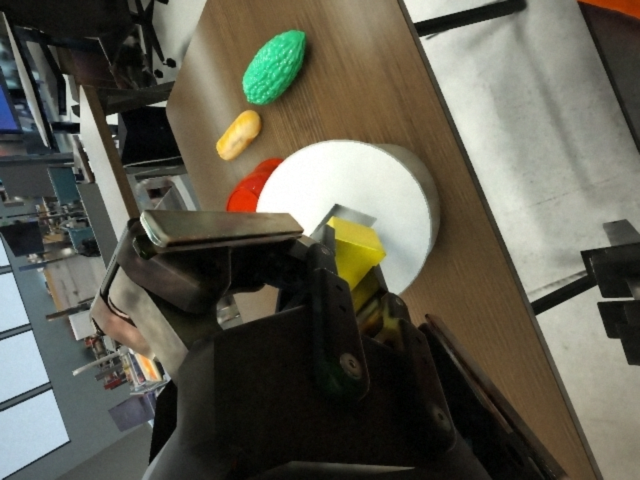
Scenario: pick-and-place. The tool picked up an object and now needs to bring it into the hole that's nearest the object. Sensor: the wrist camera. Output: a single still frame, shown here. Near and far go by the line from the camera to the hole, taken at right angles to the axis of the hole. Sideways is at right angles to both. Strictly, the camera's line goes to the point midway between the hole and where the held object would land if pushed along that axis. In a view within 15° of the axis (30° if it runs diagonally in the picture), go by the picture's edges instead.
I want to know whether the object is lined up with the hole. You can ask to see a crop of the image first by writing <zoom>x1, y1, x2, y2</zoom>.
<zoom>290, 170, 430, 310</zoom>
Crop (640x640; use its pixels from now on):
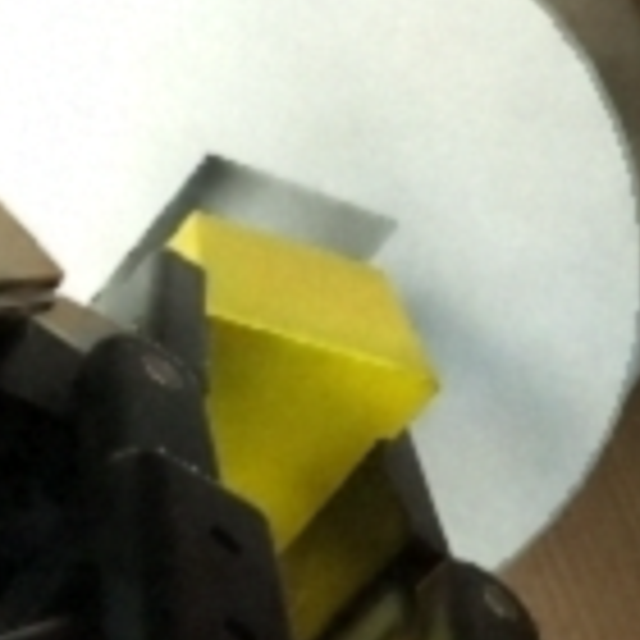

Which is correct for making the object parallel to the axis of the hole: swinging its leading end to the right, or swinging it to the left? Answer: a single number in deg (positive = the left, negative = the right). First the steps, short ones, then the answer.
Leading end at (203, 344)
20 mm back along its center line: (207, 405)
If it were straight, that would be at (181, 386)
The difference has a component of 31.9 px to the right
At about 7.85 px/mm, that's 31.9 / 7.85 = 4.1 mm
Its tail end leans asin(4.1 / 20) = 12° that way, so its leading end points to the left
So: -12

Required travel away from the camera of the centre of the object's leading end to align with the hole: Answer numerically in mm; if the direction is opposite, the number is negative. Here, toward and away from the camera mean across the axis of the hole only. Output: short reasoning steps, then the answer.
Leading end at (203, 344), hole at (219, 289)
Gap along the axis ≈ 16.1 mm
Pushed straight in, it lands at (218, 317)
Its miss has a component of 24.5 px further from the camera
Scale that way ≈ 6.26 px/mm
Offset = 24.5 / 6.26 = 3.9 mm
So: -3.9

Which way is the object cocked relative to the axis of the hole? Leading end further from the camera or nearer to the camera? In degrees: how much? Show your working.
Leading end at (203, 344)
20 mm back along its center line: (207, 405)
If it were straight, that would be at (181, 386)
The difference has a component of 5.5 px further from the camera
At about 7.38 px/mm, that's 5.5 / 7.38 = 0.7 mm
Its tail end leans asin(0.7 / 20) = 2° that way, so its leading end points nearer to the camera
So: Nearer, 2°

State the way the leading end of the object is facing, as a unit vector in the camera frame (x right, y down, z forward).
[0.03, -0.37, 0.93]

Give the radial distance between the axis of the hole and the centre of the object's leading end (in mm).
4.4 mm
